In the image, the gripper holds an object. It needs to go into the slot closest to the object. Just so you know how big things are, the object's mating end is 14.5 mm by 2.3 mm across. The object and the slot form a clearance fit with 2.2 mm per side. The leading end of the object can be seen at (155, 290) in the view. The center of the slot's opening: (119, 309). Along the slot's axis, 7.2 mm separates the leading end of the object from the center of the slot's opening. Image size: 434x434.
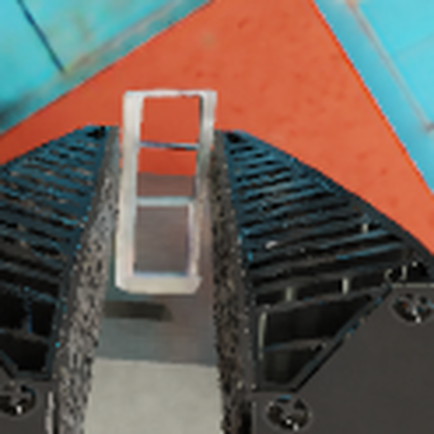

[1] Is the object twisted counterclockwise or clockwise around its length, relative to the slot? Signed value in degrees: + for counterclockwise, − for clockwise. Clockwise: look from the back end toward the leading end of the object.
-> +2.8
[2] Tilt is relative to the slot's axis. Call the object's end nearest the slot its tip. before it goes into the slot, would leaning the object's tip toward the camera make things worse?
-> no
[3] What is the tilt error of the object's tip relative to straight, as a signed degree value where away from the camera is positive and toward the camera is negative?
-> +3.6°
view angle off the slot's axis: 62.4 deg
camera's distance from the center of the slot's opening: 22.8 cm
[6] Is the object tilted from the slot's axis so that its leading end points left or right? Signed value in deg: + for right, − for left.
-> +1.0
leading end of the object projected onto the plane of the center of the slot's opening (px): (152, 327)
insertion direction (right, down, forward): [-0.07, 0.93, 0.35]
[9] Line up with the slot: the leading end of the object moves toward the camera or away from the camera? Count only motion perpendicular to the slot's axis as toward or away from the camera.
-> away
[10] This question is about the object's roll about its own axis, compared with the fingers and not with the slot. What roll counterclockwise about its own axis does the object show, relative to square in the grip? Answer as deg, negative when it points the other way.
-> +5.3
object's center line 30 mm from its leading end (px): (167, 127)
